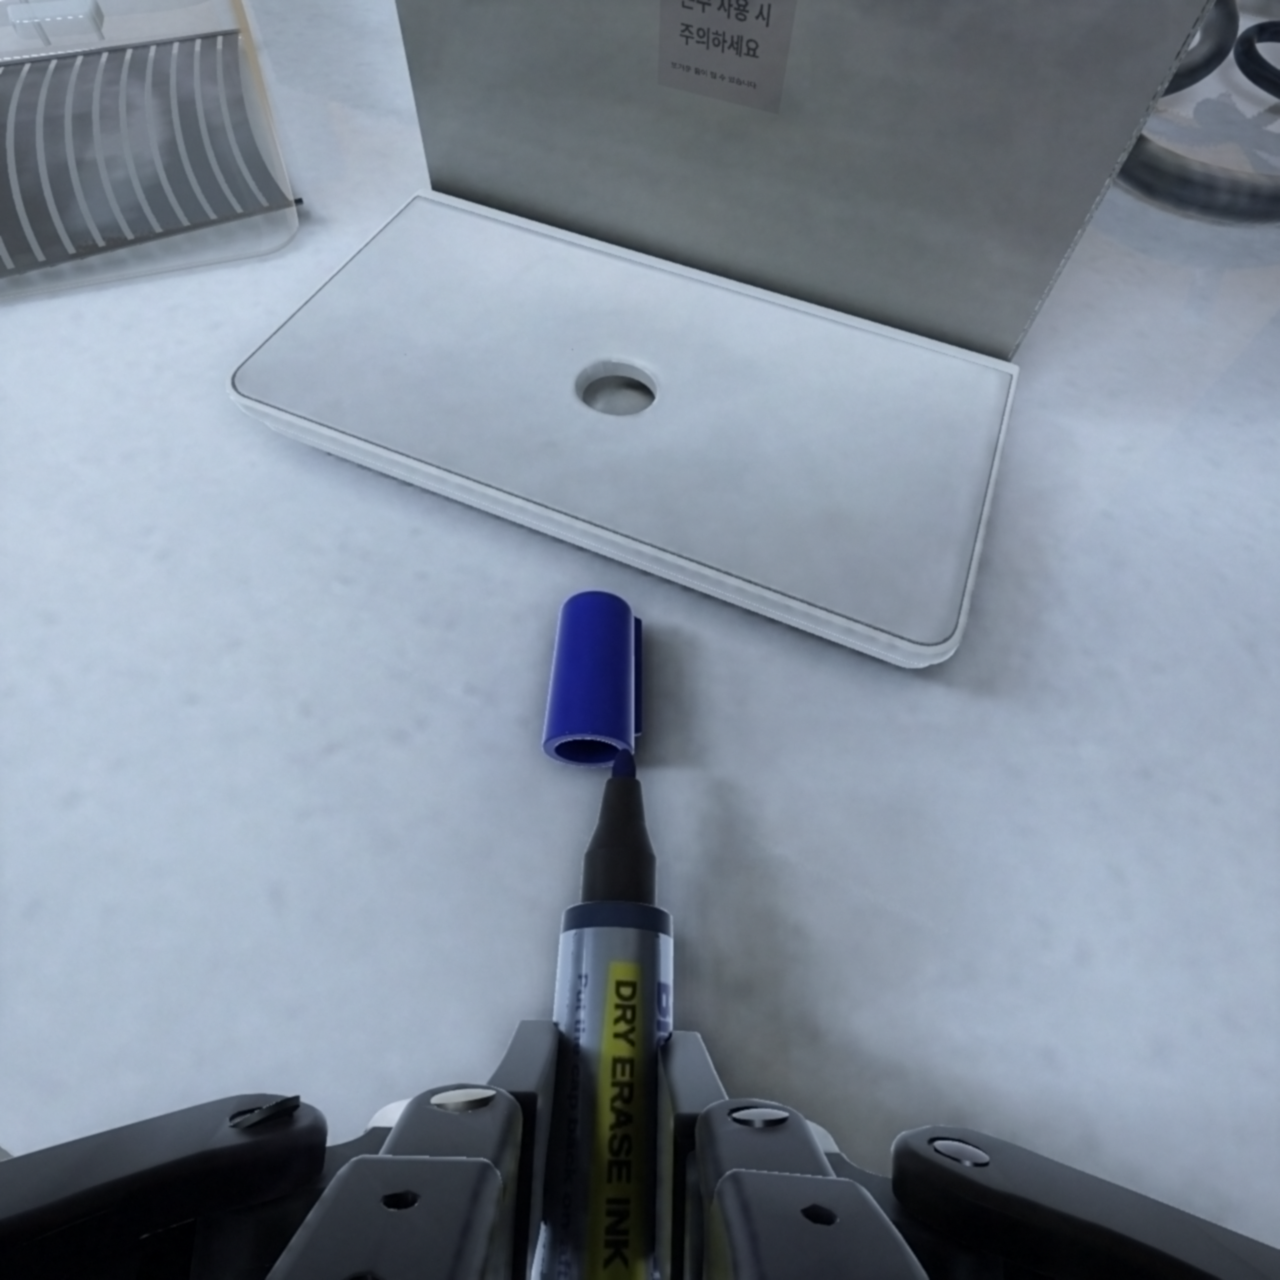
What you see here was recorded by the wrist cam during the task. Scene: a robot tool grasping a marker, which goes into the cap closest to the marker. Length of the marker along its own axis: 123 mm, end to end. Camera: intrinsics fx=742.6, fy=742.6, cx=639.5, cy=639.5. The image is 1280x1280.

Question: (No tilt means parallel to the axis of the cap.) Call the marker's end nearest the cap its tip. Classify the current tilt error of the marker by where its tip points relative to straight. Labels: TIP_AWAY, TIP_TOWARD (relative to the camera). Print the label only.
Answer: TIP_AWAY
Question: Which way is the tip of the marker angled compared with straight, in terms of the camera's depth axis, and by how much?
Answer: Away from the camera, 2.9°
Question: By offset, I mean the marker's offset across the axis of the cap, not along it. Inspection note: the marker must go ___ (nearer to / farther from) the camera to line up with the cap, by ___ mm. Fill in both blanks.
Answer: Farther from, 9.4 mm
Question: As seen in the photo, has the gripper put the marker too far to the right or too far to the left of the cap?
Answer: It has put it too far to the right.
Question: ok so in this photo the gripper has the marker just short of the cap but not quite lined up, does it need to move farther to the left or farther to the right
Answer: farther to the left
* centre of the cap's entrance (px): [587, 751]
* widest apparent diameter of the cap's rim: 67 px
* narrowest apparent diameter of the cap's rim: 25 px
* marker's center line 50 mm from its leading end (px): [611, 1047]
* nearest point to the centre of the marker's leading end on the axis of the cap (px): [587, 764]
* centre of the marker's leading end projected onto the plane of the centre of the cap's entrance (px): [625, 735]
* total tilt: 2.9 deg
